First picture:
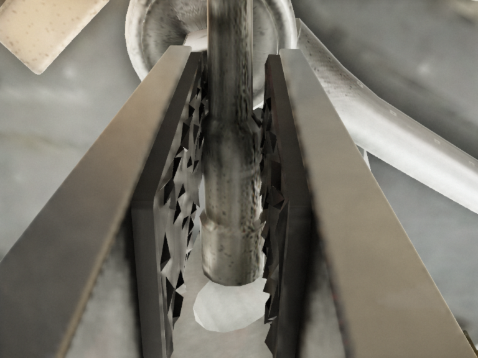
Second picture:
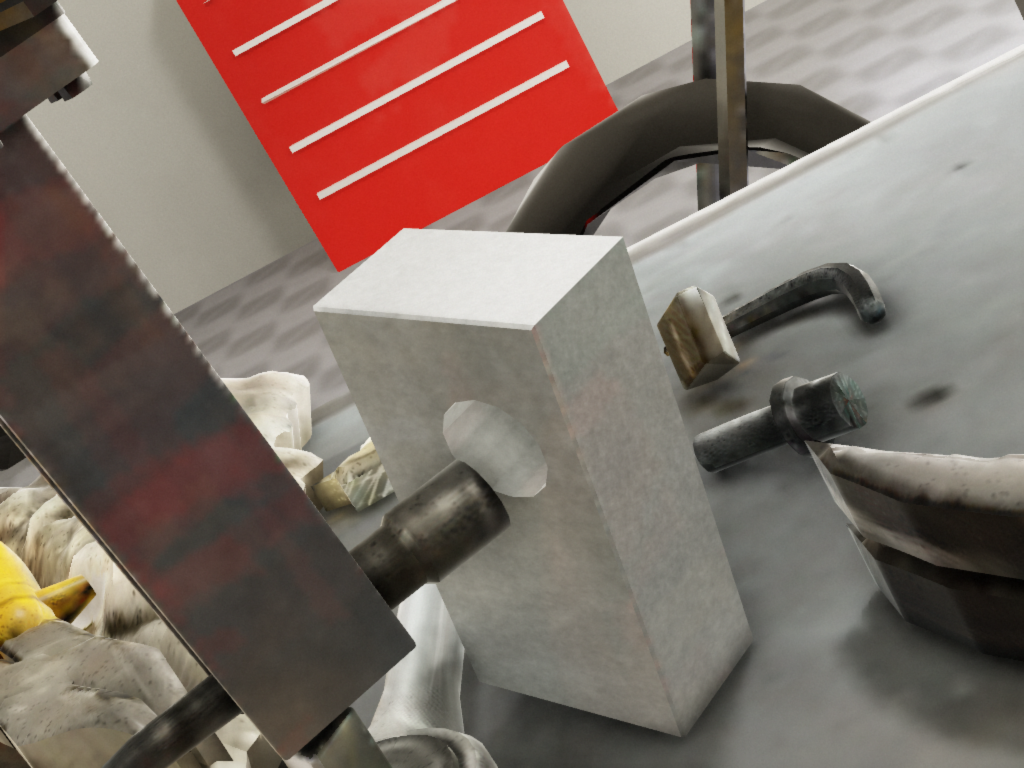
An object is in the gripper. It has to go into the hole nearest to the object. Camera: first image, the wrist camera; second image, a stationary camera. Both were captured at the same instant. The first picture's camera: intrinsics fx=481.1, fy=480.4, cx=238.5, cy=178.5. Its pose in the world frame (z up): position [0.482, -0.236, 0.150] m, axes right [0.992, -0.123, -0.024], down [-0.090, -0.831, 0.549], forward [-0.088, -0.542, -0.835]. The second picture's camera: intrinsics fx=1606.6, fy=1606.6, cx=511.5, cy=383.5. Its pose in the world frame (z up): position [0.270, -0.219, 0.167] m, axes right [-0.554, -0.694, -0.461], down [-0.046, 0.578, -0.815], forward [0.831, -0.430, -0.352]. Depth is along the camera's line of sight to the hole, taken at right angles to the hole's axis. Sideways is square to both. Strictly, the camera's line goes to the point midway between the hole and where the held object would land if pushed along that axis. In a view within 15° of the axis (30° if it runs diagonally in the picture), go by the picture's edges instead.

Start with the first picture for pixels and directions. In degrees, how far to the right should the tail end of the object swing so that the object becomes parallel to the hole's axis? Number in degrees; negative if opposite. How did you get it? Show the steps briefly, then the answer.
Leading end at (232, 265)
50 mm back along its center line: (230, 38)
If it were straight, that would be at (131, 54)
The difference has a component of 94.3 px to the right
At about 6.07 px/mm, that's 94.3 / 6.07 = 15.5 mm
Its tail end leans asin(15.5 / 50) = 18° that way, so its leading end points to the left
Final answer: -18
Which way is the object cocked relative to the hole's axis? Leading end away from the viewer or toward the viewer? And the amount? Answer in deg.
away, 7 degrees
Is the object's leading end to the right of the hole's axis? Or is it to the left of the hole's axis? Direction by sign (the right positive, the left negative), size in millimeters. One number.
2.7
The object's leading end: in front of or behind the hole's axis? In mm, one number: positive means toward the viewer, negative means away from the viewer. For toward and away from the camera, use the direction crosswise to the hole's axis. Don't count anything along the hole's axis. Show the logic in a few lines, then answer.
The first picture: leading end at (232, 265), hole at (234, 297)
The second picture: leading end at (481, 494), hole at (494, 449)
Let g be the gap along the axis, d the offset away from the first picture's camera, and s the offset to the right in the first picture
s ≈ 2.7 mm
In the first picture it looks 6.1 mm out along the axis: 0.73 g + 0.68 d - 0.01 s = 6.1
In the second picture it looks 3.2 mm across the axis (right is positive): 0.99 d - 0.12 s = 3.2
Solving: g = 5.1 mm, d = 3.6 mm
Final answer: -3.6
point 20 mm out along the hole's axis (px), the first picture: (200, 229)
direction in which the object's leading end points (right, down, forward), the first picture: [0.00, 0.84, 0.55]
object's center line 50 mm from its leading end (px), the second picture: (205, 709)
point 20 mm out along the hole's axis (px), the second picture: (413, 534)
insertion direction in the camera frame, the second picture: [0.56, -0.57, 0.60]
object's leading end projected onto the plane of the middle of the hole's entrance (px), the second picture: (501, 472)
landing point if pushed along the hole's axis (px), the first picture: (240, 281)
